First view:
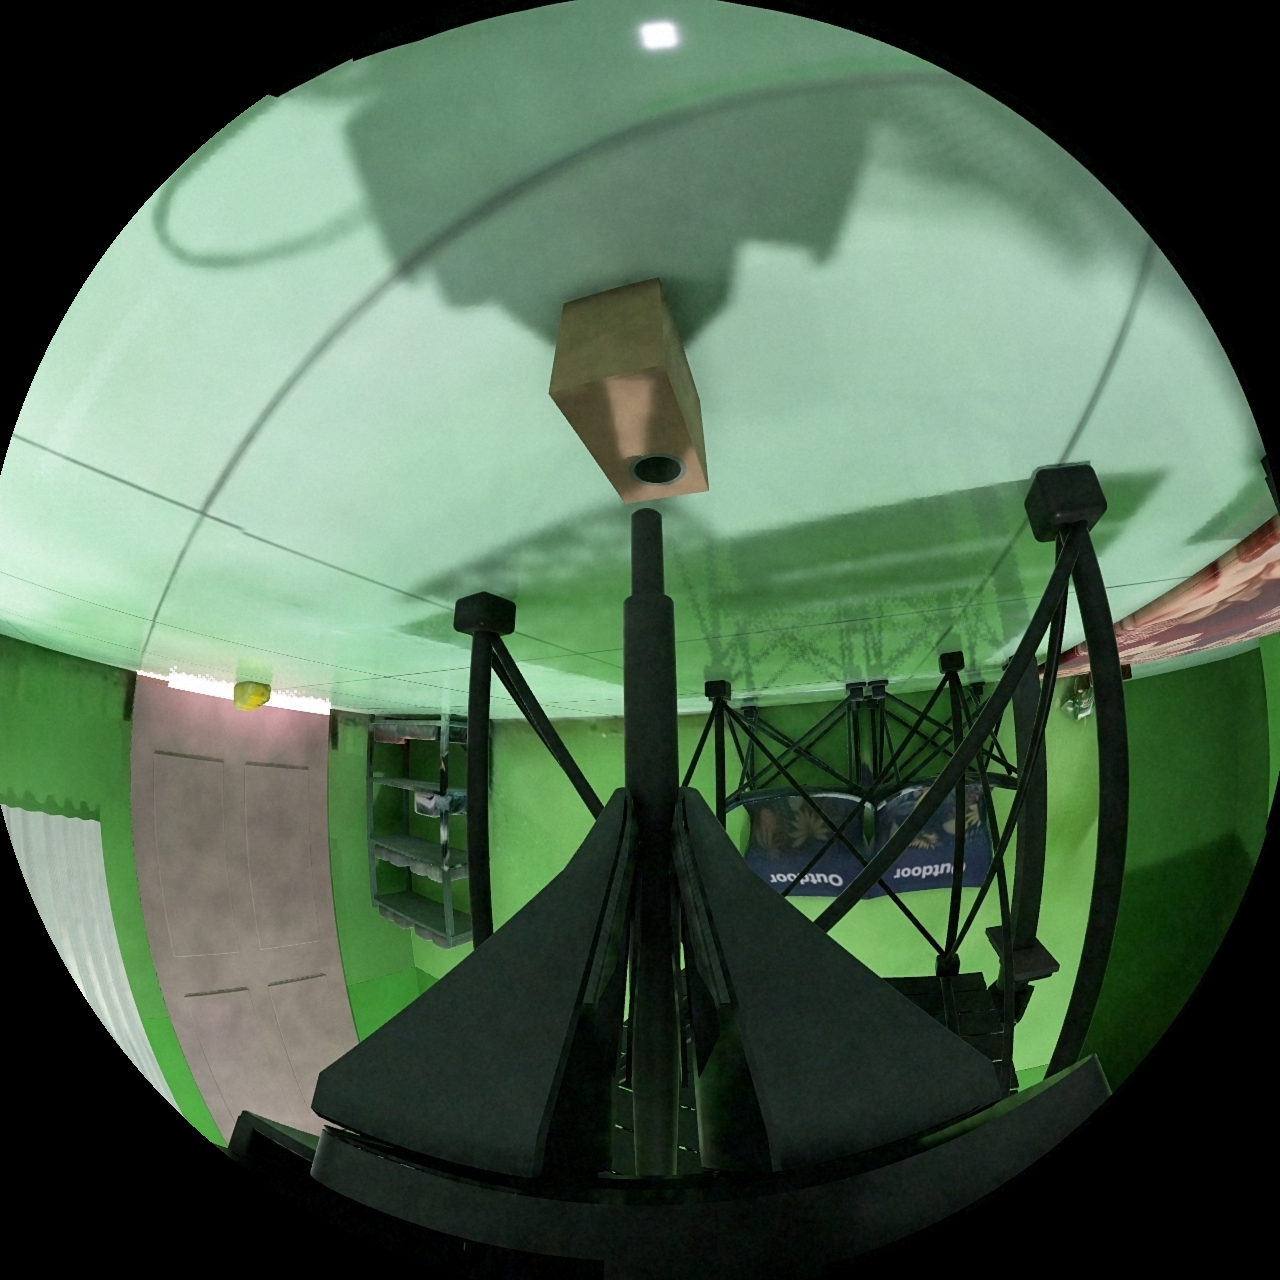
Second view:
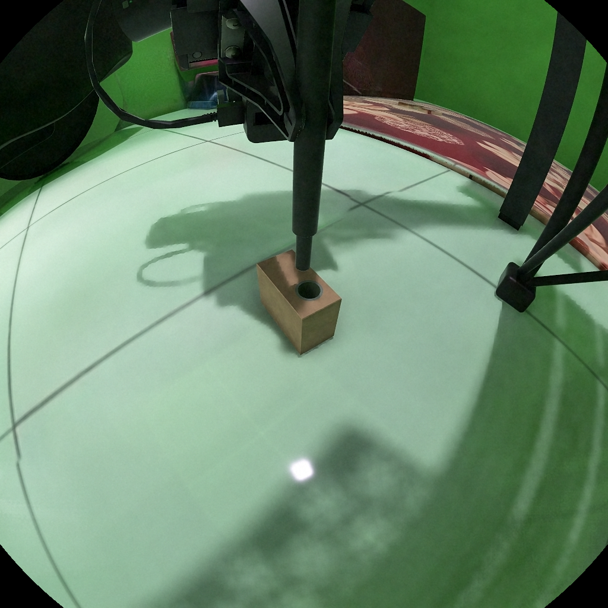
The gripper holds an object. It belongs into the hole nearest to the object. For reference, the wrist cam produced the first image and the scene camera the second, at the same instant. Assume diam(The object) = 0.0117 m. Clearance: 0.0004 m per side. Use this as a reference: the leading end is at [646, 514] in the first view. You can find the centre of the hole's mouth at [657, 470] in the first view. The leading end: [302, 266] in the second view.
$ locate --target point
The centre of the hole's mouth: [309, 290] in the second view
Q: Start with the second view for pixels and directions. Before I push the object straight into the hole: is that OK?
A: Not yet. Shift the object 4 mm right and 2 mm towards the camera. Then push it straight in.
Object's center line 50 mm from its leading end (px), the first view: [650, 720]
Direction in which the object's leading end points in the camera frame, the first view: [-0.02, -0.97, 0.23]
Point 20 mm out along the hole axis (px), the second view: [311, 262]
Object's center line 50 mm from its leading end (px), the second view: [307, 175]
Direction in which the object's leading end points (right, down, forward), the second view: [-0.04, 0.64, 0.77]
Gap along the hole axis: 16 mm
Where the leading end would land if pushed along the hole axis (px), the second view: [301, 287]
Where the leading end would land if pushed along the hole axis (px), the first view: [645, 464]
